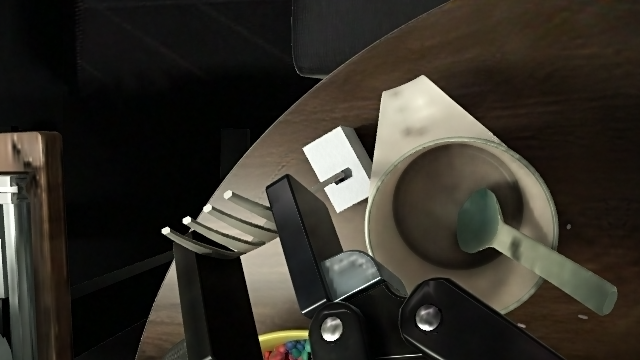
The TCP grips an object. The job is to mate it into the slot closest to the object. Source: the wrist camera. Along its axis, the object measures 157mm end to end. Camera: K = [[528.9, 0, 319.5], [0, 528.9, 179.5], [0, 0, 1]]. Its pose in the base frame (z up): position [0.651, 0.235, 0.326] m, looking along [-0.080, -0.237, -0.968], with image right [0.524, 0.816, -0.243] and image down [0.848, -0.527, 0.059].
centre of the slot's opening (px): [342, 176]
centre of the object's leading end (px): [336, 178]
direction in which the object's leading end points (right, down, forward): [0.20, -0.11, 0.97]
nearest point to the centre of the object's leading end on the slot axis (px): [331, 179]
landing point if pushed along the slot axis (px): [347, 175]

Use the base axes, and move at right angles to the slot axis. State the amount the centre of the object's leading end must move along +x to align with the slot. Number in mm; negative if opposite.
-1

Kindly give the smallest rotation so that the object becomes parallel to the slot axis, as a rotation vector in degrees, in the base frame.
[0, -4, 0]

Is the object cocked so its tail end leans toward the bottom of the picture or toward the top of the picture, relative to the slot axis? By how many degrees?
3° down

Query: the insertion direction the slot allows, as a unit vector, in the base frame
[0.00, 0.00, -1.00]

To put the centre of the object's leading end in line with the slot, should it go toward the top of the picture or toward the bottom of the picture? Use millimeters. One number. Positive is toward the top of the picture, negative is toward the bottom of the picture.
0

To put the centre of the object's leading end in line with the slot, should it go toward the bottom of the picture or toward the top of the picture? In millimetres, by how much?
0 mm

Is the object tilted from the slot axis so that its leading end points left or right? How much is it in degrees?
2° left

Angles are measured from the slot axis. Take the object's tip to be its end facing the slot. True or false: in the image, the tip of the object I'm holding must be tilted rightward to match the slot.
True
